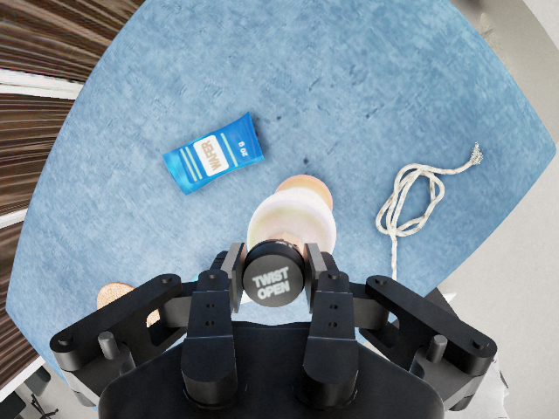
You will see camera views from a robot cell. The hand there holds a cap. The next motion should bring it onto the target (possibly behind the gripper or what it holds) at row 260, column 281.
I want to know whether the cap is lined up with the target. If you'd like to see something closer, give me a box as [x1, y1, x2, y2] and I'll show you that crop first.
[230, 190, 340, 300]
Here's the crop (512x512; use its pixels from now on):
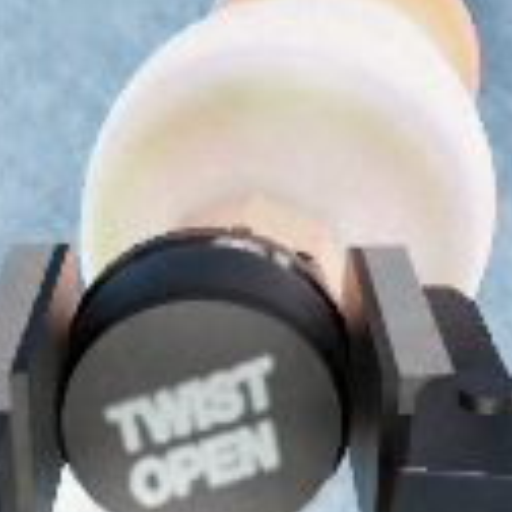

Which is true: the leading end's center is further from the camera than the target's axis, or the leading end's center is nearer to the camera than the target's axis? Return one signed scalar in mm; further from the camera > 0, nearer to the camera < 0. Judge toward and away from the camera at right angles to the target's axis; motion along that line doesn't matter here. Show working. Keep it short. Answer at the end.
Leading end at [209, 360], target at [239, 326]
Gap along the axis ≈ 15.3 mm
Pushed straight on, it lands at [226, 310]
Its miss has a component of 11.5 px nearer to the camera
Scale that way ≈ 7.23 px/mm
Offset = 11.5 / 7.23 = 1.6 mm
Final answer: -1.6

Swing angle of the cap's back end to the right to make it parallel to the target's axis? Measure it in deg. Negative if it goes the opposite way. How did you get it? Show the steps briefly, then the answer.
Leading end at [209, 360]
10 mm back along its center line: [207, 399]
If it were straight, that would be at [195, 397]
The difference has a component of 11.7 px to the right
At about 9.24 px/mm, that's 11.7 / 9.24 = 1.3 mm
Its back end leans asin(1.3 / 10) = 7° that way, so its leading end points to the left
Final answer: -7
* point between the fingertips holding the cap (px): [208, 343]
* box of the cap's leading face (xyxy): [67, 227, 350, 481]
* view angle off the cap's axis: 25 degrees
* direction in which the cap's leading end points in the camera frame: [0.00, -0.24, 0.97]
